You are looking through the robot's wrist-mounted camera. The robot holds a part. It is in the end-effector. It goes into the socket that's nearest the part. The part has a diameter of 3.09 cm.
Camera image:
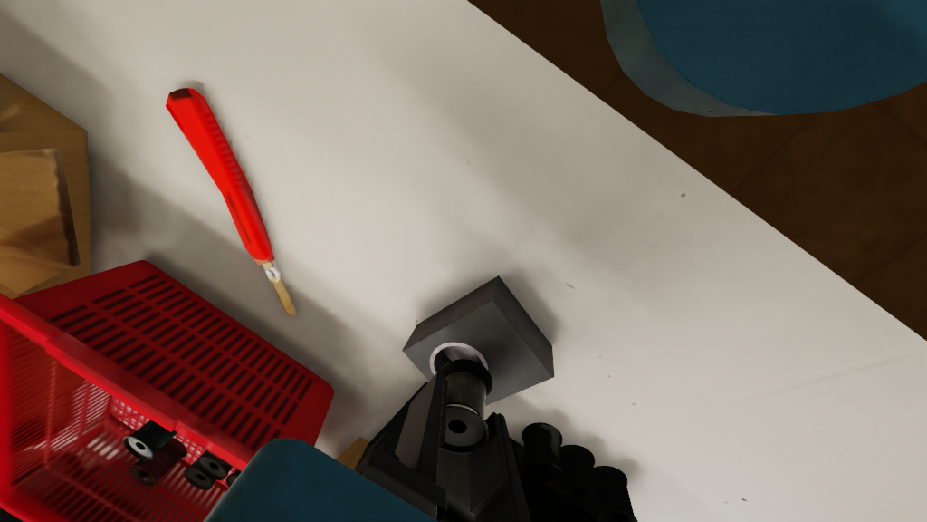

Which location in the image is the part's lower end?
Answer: [465, 380]

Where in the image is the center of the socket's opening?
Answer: [458, 367]

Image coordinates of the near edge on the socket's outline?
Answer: [463, 347]

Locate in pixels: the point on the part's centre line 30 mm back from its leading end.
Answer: [457, 425]

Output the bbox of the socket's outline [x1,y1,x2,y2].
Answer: [433, 346, 483, 387]

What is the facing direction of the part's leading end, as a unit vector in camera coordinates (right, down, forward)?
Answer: [0.13, -0.40, 0.91]

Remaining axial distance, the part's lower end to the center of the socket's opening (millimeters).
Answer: 14 mm

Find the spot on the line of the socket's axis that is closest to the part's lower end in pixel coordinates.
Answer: [453, 383]

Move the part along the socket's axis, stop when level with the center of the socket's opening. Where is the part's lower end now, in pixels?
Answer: [469, 364]

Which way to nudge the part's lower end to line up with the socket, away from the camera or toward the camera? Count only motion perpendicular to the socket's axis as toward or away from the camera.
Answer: away

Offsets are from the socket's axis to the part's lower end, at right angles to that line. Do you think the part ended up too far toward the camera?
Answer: Yes

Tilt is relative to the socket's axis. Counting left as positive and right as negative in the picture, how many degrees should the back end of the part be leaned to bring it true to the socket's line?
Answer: 4°

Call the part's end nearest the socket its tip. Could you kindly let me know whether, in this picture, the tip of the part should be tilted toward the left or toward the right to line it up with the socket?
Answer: The tip should be tilted toward the right.

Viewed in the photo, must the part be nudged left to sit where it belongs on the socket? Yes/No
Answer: Yes

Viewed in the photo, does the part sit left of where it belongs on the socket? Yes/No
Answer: No

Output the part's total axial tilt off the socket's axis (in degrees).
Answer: 4°

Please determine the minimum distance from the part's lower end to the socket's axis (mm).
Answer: 8 mm
